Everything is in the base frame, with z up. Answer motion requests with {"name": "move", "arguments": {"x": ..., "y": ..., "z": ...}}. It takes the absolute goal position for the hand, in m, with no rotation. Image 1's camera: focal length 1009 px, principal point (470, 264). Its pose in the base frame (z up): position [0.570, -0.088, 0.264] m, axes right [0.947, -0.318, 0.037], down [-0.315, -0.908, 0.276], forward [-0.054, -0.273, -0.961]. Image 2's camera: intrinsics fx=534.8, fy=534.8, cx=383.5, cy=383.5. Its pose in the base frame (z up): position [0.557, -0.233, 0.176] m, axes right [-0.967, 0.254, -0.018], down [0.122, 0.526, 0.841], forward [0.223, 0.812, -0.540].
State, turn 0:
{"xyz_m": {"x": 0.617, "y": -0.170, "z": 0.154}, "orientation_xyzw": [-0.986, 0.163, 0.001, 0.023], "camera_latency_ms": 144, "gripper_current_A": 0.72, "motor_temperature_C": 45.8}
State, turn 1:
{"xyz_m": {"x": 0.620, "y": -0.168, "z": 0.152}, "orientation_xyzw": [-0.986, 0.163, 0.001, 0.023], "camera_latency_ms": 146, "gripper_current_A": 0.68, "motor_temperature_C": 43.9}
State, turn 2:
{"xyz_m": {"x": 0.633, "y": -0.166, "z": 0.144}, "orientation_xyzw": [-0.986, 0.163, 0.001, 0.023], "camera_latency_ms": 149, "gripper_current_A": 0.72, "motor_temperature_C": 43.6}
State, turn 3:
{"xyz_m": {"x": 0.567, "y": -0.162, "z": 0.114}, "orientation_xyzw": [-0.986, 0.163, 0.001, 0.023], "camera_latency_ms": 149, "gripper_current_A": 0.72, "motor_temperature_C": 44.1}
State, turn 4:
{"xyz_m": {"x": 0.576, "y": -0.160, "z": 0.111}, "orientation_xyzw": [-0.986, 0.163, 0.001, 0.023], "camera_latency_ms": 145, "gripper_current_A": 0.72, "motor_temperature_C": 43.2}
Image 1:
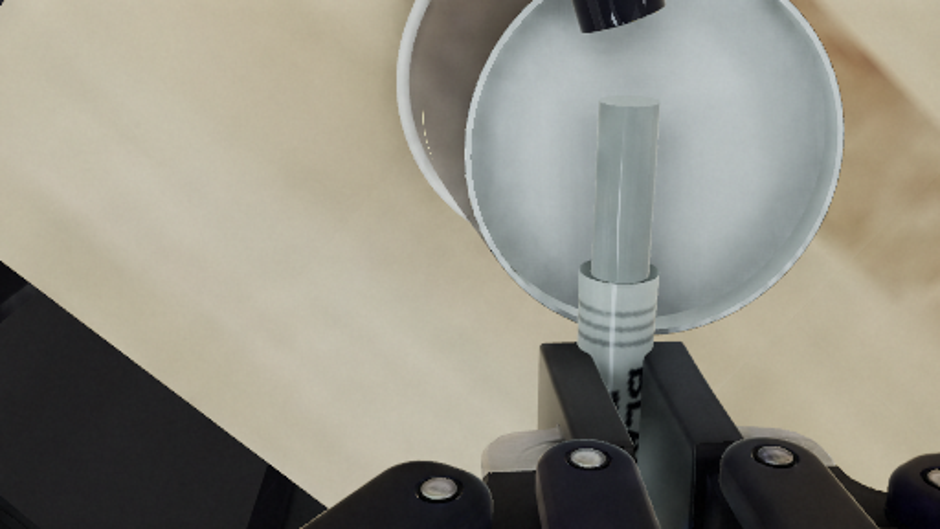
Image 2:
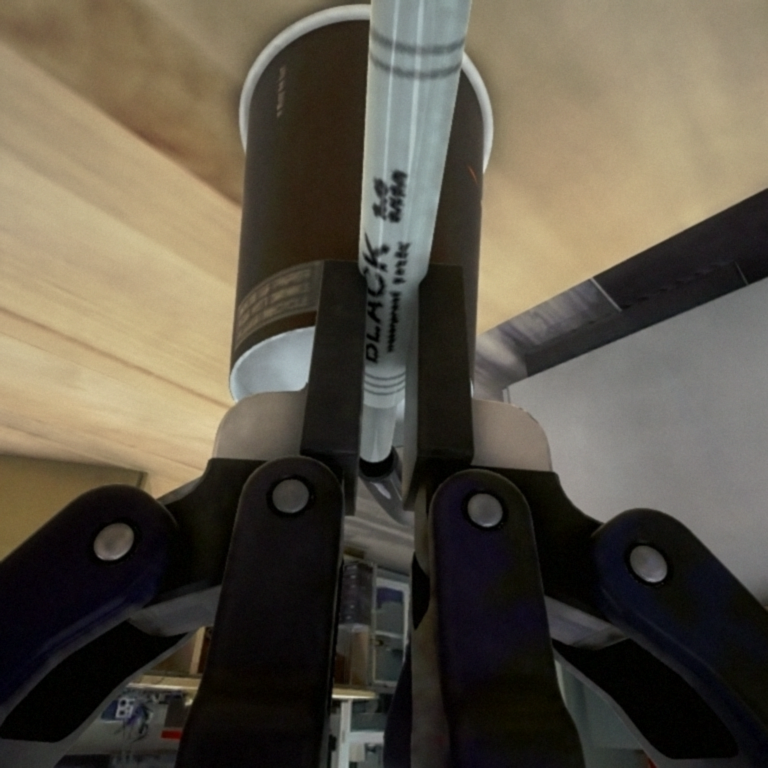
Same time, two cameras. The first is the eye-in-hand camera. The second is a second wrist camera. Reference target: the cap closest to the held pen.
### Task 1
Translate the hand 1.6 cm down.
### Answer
{"name": "move", "arguments": {"x": 0.576, "y": -0.160, "z": 0.095}}

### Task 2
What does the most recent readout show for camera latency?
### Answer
145 ms

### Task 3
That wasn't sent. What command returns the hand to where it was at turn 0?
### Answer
{"name": "move", "arguments": {"x": 0.617, "y": -0.170, "z": 0.154}}
